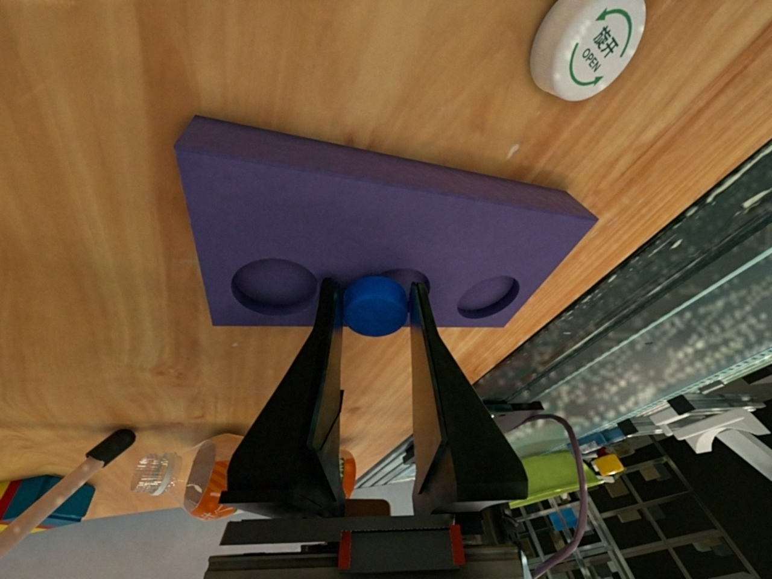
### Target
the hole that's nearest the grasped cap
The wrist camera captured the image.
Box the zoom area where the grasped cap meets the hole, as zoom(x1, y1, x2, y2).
zoom(260, 170, 490, 400)
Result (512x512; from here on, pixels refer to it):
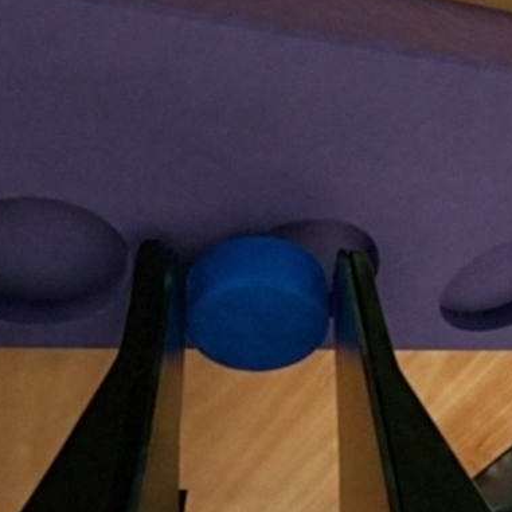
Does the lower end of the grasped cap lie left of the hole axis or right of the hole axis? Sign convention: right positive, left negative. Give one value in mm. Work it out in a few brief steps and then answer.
Leading end at x=257, y=288, hole at x=301, y=278
Gap along the axis ≈ 3.4 mm
Pushed straight in, it lands at x=254, y=277
Its miss has a component of 45.6 px left
Scale that way ≈ 4.49 px/mm
Offset = 45.6 / 4.49 = 10.2 mm
Answer: -10.2
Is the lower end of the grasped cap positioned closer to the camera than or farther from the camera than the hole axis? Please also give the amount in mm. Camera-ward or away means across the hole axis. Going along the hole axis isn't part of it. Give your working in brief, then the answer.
Leading end at x=257, y=288, hole at x=301, y=278
Gap along the axis ≈ 3.4 mm
Pushed straight in, it lands at x=254, y=277
Its miss has a component of 12.6 px closer to the camera
Scale that way ≈ 2.92 px/mm
Offset = 12.6 / 2.92 = 4.3 mm
Answer: closer, 4.3 mm
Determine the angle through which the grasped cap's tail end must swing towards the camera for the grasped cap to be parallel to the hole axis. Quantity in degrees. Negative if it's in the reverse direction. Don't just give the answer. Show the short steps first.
If it were straight, the grasped cap would be seen about 50° from end-on
It's seen about 45° from end-on
Its tail end leans 50 - 45 = 5° closer to the camera, so its leading end points farther from the camera
Answer: -5
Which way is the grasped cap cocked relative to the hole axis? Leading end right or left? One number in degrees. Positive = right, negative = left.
9
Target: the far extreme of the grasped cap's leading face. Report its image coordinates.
x=269, y=333
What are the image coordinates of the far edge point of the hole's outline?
x=311, y=324
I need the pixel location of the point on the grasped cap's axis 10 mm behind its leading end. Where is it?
x=257, y=323
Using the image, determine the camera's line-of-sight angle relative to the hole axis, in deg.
50 deg
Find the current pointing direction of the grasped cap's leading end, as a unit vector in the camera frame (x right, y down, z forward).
[-0.03, -0.69, 0.73]
